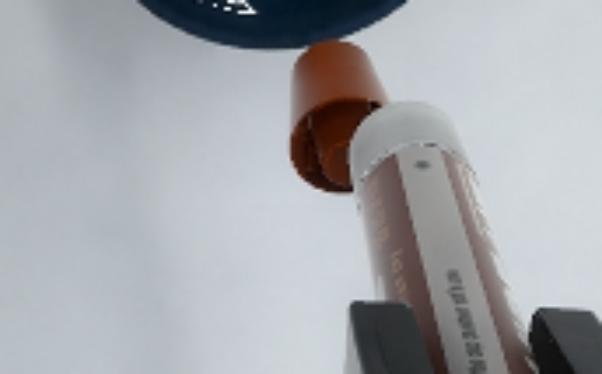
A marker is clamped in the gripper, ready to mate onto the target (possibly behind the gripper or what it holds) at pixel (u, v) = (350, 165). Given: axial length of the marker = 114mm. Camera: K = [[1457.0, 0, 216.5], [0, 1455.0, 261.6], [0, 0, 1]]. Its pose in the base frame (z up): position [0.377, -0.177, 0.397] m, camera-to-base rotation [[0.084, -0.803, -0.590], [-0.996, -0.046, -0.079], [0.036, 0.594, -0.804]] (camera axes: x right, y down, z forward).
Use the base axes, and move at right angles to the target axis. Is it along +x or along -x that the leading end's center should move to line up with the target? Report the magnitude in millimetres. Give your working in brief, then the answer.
Move right ≈ -8.8 mm, along [0.33, -0.94, 0.00]
Move to the far side ≈ 1.5 mm, along [-0.94, -0.33, 0.00]
x: -8.8 × 0.33 + 1.5 × -0.94 = -4.3 mm
Final answer: -x, 4.3 mm

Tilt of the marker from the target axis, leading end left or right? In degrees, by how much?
0 degrees

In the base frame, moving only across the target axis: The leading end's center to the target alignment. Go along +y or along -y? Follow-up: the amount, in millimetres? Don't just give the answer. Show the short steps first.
Move right ≈ -8.8 mm, along [0.33, -0.94, 0.00]
Move to the far side ≈ 1.5 mm, along [-0.94, -0.33, 0.00]
y: -8.8 × -0.94 + 1.5 × -0.33 = 7.8 mm
Final answer: +y, 7.8 mm

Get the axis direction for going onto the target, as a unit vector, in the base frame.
[0.00, 0.00, -1.00]

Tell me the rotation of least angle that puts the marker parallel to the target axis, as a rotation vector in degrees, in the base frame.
[3, -8, 0]

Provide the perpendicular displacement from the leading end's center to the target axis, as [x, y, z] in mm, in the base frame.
[-4.4, 7.8, 0.0]

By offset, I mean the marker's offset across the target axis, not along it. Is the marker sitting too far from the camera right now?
No

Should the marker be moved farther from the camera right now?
Yes

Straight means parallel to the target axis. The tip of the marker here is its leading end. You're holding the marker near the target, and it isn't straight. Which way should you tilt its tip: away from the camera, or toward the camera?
toward

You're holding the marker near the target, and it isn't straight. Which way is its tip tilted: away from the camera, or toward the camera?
away
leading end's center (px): (405, 152)
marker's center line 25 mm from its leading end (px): (424, 226)
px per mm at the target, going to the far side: 5.3
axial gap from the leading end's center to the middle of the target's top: 2.4 mm
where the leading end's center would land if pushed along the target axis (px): (403, 144)
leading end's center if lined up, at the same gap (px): (352, 173)
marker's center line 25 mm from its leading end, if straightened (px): (430, 246)
